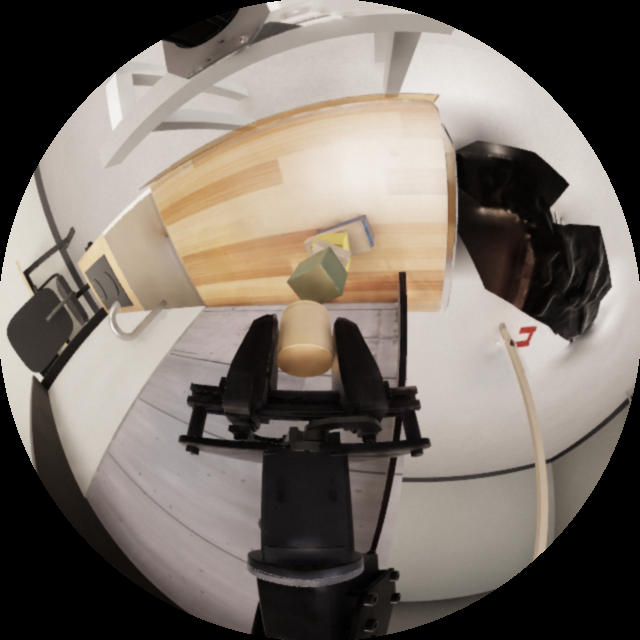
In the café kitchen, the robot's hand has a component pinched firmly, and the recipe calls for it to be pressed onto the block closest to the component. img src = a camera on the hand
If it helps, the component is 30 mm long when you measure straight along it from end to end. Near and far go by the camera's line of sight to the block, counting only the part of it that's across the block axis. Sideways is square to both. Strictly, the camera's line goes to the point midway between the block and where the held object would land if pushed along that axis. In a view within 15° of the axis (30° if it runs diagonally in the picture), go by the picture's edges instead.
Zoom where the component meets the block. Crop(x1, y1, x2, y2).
crop(220, 230, 370, 380)
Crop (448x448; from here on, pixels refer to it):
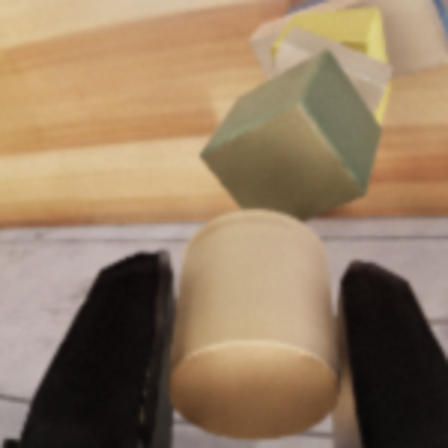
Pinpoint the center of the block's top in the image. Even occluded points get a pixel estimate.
(280, 176)
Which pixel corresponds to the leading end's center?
(255, 264)
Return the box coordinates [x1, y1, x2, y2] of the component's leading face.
[182, 208, 328, 313]
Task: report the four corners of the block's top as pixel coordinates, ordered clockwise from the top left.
(195, 156), (300, 100), (367, 197), (263, 240)
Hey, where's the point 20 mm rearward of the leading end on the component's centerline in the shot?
(254, 346)
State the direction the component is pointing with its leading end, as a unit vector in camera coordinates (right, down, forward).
[-0.03, -0.70, 0.71]
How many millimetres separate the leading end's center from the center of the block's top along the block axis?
30.8 mm
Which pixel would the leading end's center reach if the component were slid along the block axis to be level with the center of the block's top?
(294, 176)
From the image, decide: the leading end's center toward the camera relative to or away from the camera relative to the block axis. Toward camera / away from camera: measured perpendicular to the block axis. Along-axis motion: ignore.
Toward
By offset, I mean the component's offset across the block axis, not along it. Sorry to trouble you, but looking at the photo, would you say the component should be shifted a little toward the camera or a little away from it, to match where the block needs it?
away
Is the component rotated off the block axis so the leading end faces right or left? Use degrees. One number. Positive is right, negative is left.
-15
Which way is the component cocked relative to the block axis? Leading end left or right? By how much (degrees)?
Left, 15 deg
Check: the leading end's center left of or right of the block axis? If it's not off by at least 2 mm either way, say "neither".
Right
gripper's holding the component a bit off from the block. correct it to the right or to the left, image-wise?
to the left
